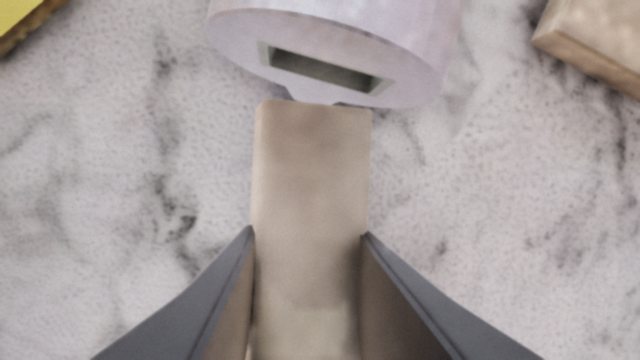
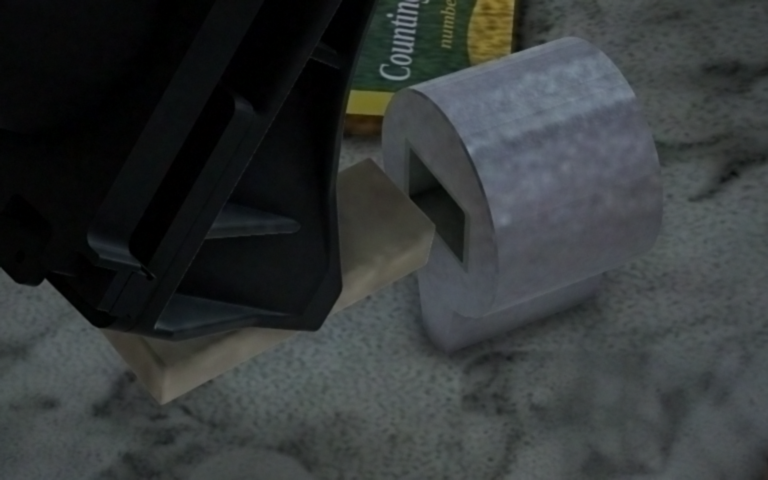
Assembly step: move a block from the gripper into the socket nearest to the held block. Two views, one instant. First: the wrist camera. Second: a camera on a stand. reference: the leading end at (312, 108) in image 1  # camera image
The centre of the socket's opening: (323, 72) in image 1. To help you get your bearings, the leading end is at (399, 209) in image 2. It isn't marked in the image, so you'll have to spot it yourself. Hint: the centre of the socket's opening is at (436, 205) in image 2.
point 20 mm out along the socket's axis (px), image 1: (302, 151)
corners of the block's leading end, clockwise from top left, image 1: (263, 96), (373, 108), (350, 118), (254, 108)
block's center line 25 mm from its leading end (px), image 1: (307, 213)
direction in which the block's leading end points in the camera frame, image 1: [0.05, -1.00, 0.01]
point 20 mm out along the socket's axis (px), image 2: (360, 230)
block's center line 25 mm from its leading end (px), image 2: (314, 253)
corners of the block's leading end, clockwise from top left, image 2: (370, 155), (437, 225), (428, 264), (362, 195)
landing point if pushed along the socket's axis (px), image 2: (435, 197)
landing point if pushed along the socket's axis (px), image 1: (322, 69)
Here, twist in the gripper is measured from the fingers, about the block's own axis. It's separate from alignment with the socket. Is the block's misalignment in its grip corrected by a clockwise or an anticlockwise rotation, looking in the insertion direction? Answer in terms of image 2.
Anticlockwise
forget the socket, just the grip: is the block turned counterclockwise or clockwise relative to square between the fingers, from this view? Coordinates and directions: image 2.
clockwise
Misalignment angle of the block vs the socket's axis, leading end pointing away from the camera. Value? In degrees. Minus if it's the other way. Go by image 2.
9
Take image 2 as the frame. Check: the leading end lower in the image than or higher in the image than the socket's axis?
higher
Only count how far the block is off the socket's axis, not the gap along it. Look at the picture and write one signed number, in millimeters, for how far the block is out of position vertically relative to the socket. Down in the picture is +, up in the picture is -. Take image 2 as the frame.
-2 mm
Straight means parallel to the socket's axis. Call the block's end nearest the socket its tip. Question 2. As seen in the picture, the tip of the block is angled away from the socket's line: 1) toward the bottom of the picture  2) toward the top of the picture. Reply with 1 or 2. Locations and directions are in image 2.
2
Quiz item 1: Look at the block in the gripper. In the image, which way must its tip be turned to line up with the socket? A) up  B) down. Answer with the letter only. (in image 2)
B
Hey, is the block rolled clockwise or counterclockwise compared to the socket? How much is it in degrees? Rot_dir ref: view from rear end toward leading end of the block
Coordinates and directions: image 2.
11° clockwise
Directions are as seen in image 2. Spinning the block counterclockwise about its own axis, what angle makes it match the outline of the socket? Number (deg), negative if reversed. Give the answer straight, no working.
11
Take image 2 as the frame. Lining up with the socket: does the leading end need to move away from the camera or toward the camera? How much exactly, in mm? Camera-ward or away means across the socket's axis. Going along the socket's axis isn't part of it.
1 mm away
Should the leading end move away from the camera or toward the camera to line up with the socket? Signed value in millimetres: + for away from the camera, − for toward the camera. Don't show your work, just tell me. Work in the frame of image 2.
1
